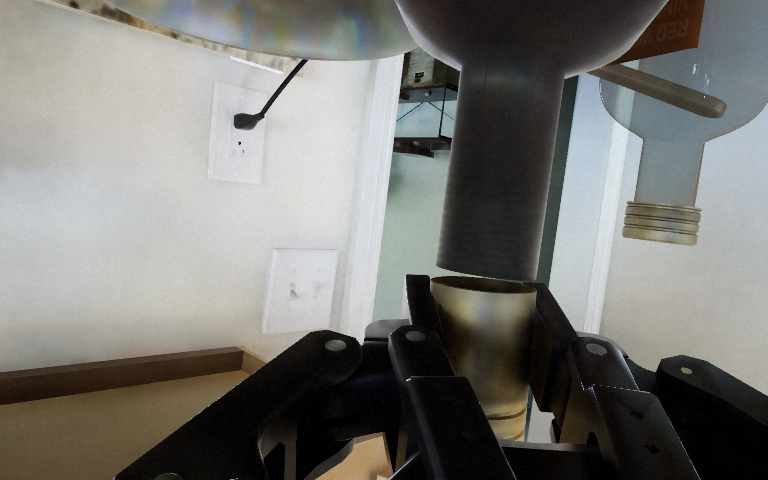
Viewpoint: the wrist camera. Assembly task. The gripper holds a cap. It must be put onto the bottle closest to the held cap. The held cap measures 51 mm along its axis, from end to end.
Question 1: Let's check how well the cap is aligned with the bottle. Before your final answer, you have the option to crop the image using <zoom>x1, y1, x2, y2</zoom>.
<zoom>360, 200, 570, 410</zoom>
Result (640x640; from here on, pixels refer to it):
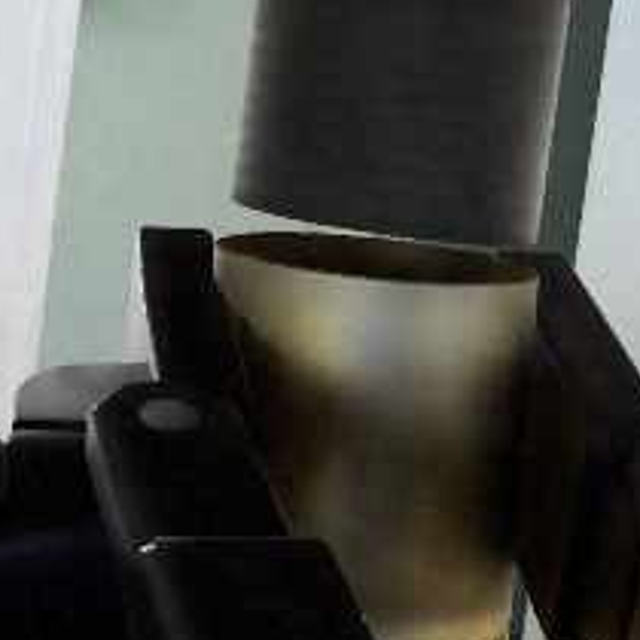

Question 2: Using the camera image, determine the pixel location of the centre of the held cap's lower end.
(374, 255)

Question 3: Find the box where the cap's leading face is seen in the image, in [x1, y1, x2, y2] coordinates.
[216, 230, 539, 283]

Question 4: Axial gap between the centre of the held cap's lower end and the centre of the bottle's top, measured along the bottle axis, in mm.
3 mm

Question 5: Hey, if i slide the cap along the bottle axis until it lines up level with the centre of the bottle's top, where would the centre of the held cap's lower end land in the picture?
(379, 220)

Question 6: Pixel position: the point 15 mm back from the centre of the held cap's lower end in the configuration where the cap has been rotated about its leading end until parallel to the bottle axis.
(353, 411)

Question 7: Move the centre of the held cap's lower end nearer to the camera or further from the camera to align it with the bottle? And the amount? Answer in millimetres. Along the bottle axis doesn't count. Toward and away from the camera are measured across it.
Hard to tell from this view: somewhere between 4 mm nearer and 9 mm further. A closer look or another angle would help.

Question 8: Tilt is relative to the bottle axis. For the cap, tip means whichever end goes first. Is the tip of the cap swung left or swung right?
It's swung left.
